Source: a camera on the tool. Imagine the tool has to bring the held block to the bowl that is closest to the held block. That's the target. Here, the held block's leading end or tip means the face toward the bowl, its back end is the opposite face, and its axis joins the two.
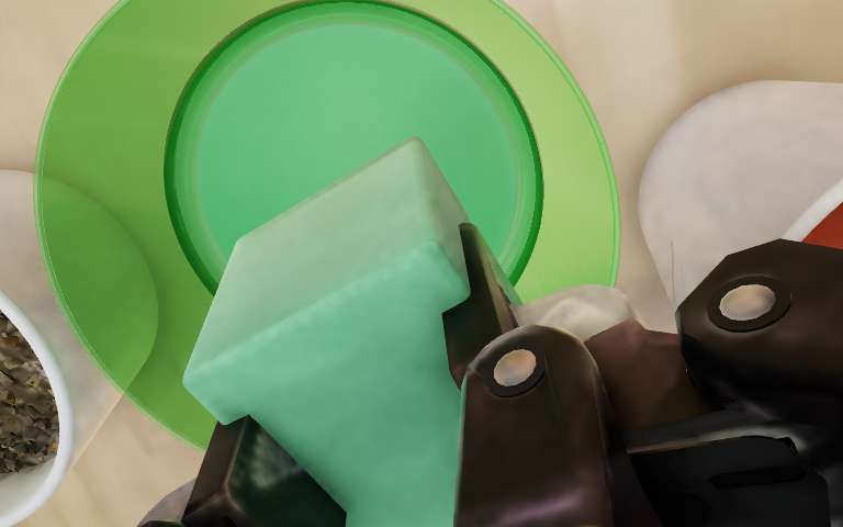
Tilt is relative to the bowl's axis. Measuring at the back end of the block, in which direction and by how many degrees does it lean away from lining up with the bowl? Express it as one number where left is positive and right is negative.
-7°

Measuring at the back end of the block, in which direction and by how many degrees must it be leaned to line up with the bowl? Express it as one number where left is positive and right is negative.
+7°

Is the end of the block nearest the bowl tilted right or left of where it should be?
left

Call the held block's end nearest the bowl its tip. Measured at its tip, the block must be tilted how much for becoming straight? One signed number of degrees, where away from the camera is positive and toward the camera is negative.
+5°

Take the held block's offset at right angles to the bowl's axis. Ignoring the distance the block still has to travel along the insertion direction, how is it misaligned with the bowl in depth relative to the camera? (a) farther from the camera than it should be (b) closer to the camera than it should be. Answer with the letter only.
a

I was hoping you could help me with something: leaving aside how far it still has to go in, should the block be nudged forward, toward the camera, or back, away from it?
forward

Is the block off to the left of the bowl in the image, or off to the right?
It's off to the right.

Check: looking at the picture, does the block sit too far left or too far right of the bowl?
Too far right

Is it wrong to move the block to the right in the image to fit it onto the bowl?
Yes
